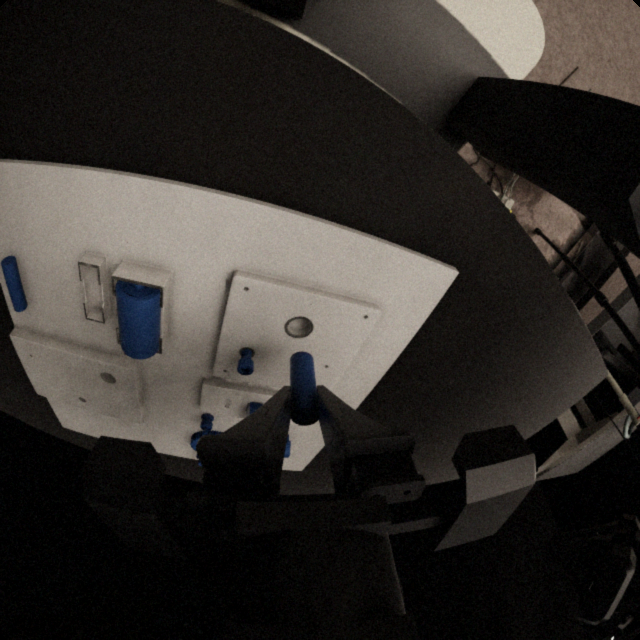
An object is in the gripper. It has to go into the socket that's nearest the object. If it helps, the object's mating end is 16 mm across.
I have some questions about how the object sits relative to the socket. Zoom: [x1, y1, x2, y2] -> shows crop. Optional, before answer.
[220, 300, 370, 450]
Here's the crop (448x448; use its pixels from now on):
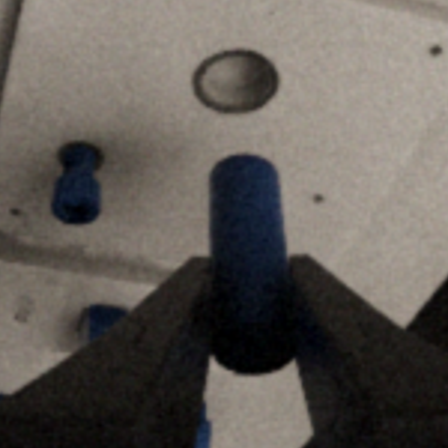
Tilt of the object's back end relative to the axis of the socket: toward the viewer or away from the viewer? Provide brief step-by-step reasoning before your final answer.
If it were straight, the object would be seen about 49° from end-on
It's seen about 41° from end-on
Its back end leans 49 - 41 = 8° toward the viewer, so its leading end points away from the viewer
Answer: Toward
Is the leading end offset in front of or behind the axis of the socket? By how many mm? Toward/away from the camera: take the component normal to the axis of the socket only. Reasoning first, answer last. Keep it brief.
Leading end at x=243, y=179, socket at x=235, y=82
Gap along the axis ≈ 32.5 mm
Pushed straight in, it lands at x=236, y=81
Its miss has a component of 1.0 px toward the viewer
Scale that way ≈ 2.93 px/mm
Offset = 1.0 / 2.93 = 0.3 mm
Answer: In front, 0.3 mm
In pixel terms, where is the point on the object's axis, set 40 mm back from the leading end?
x=251, y=314
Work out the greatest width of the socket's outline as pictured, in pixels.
68 px
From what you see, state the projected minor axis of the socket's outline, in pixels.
50 px
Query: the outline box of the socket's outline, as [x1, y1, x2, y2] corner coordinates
[201, 56, 269, 106]
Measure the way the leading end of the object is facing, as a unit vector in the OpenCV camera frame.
[-0.08, -0.55, 0.83]
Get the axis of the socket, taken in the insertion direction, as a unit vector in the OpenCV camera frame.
[-0.10, -0.66, 0.74]
